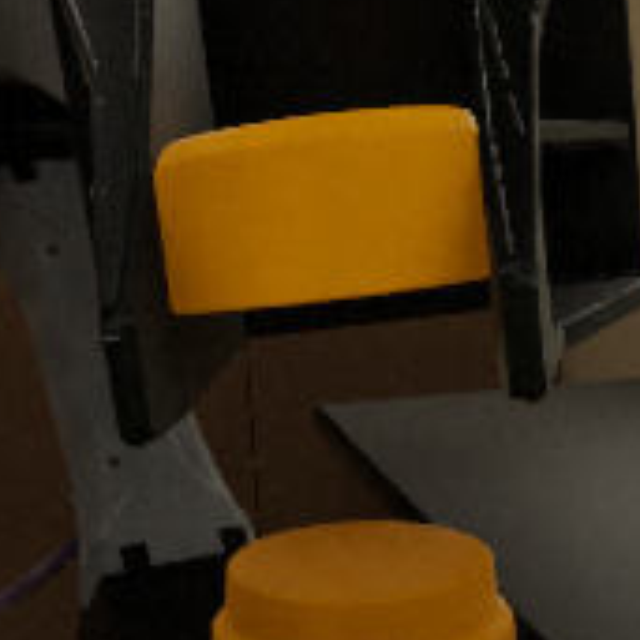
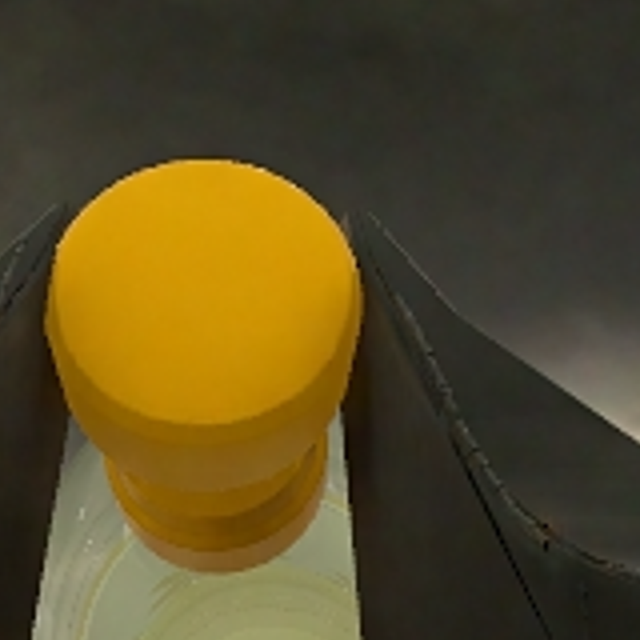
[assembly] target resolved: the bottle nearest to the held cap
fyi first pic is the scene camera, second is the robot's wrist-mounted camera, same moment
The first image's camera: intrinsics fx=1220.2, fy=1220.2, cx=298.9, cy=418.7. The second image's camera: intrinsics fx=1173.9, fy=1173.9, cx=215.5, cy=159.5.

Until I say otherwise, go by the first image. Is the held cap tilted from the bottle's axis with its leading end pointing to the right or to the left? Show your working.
Leading end at (334, 293)
10 mm back along its center line: (323, 193)
If it were straight, that would be at (328, 192)
The difference has a component of 5.8 px to the left
At about 10.09 px/mm, that's 5.8 / 10.09 = 0.6 mm
Its top leans asin(0.6 / 10) = 3° that way, so its leading end points to the right
So: Right
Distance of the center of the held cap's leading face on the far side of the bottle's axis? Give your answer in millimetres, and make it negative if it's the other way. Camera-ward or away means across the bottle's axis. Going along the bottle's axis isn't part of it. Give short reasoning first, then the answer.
The first image: leading end at (334, 293), bottle at (358, 555)
The second image: leading end at (204, 348), bottle at (211, 417)
Let g be the gap along the axis, d the offset away from the first image's camera, and s the offset to the right in the first image
s ≈ -0.9 mm
In the first image it looks 26.2 mm out along the axis: 0.95 g + 0.3 d = 26.2
In the second image it looks 7.6 mm out along the axis: 0.41 g - 0.91 d + 0.1 s = 7.6
Solving: g = 26.5 mm, d = 3.5 mm
So: 3.5
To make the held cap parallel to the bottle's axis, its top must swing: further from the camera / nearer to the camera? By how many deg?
Nearer, 3 degrees
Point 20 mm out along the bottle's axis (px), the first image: (347, 360)
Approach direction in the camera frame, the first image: [0.06, 0.98, 0.19]
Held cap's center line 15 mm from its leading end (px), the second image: (202, 287)
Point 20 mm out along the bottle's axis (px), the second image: (199, 348)
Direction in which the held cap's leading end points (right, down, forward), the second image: [0.01, 0.55, 0.84]
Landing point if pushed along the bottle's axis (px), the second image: (219, 441)
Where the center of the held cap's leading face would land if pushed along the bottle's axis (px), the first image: (348, 545)
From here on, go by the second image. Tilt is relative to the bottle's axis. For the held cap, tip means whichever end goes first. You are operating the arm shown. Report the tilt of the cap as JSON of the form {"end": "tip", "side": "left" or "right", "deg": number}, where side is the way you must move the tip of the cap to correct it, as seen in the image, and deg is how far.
{"end": "tip", "side": "right", "deg": 3}
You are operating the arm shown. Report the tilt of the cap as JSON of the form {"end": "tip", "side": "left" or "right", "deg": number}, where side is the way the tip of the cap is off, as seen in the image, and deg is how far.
{"end": "tip", "side": "left", "deg": 3}
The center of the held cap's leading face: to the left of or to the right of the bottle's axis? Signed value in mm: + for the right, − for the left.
0.6
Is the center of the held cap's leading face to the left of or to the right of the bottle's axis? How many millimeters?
Right, 0.6 mm
